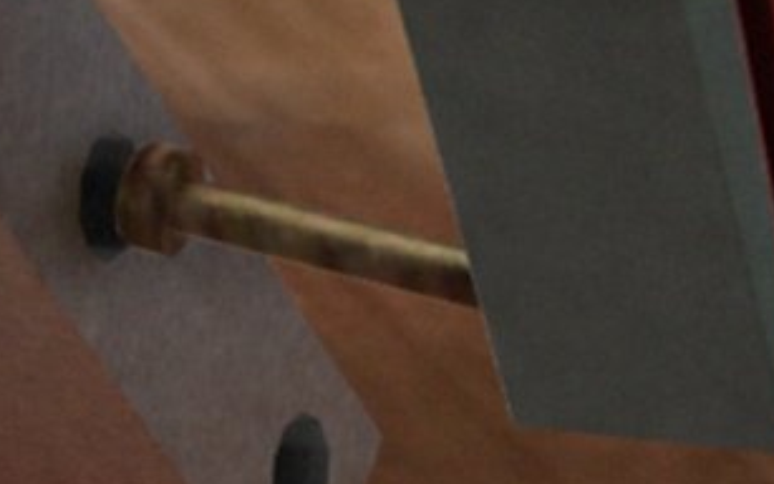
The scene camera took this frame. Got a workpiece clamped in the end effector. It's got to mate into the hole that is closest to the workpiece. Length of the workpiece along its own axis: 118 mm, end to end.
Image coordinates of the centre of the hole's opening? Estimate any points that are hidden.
x=110, y=195
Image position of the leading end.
x=134, y=191
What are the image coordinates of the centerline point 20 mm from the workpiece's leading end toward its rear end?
x=369, y=252
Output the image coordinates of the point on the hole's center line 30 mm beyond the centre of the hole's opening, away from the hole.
x=457, y=222
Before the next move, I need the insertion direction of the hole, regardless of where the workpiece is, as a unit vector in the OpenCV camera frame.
[-0.90, -0.07, 0.44]
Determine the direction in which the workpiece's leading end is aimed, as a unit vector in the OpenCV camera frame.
[-0.91, -0.23, 0.33]
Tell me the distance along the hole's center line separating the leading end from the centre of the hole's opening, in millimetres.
1.9 mm
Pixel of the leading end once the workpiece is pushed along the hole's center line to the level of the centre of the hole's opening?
x=112, y=190
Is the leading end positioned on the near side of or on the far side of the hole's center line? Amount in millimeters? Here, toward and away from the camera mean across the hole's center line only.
far side, 0.2 mm
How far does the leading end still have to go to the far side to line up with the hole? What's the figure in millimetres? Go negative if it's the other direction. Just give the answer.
-0.2
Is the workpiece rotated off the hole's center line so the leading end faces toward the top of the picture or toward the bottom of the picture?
up
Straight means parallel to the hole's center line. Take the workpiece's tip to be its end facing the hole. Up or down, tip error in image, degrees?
Up 9.3°
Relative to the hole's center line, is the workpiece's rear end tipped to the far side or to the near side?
far side
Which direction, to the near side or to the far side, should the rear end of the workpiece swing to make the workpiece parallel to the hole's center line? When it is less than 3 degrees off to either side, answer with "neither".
near side
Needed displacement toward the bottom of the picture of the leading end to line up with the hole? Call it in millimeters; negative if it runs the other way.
+0.4
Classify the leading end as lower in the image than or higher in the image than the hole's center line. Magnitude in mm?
higher, 0.4 mm
